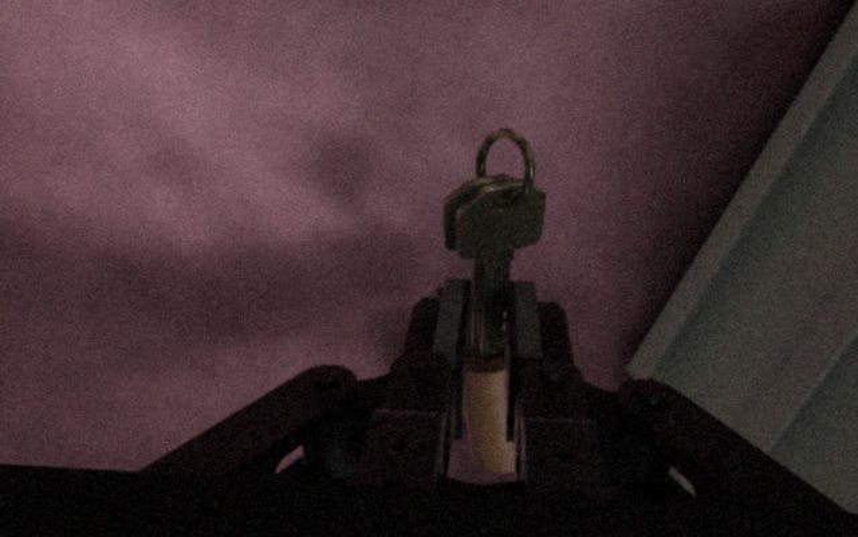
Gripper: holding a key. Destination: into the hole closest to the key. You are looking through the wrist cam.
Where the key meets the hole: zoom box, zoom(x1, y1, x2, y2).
zoom(400, 210, 550, 360)
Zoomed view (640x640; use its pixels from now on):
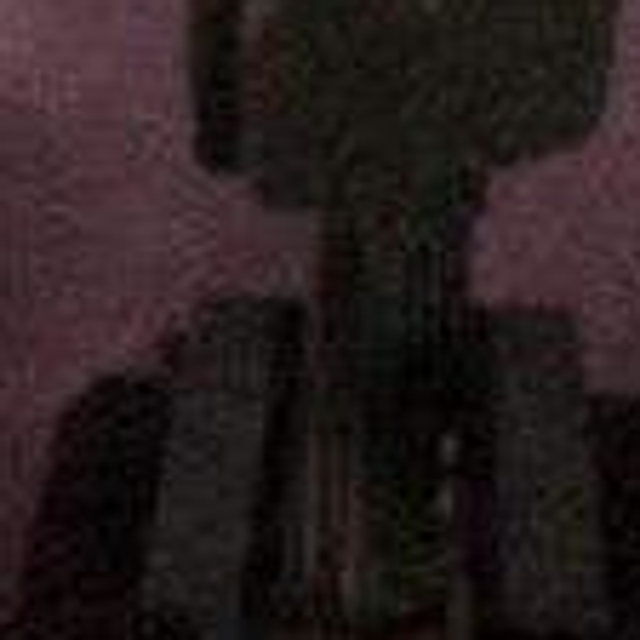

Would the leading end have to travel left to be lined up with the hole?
No

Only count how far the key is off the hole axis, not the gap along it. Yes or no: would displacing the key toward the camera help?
No

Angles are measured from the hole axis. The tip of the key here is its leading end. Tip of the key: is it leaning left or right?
Left.

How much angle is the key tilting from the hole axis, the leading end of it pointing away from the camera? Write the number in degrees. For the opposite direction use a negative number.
20

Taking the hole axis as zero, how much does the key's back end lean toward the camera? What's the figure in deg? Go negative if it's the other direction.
20

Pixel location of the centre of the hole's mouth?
(386, 606)

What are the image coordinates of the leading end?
(371, 585)

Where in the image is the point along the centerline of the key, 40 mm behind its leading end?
(390, 154)

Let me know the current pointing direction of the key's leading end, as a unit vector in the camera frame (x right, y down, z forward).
[0.03, 0.66, 0.75]

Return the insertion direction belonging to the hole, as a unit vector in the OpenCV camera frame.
[0.15, 0.86, 0.48]

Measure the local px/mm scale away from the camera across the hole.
9.0

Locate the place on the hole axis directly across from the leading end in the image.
(379, 553)

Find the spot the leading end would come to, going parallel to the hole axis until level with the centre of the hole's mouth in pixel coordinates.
(378, 639)
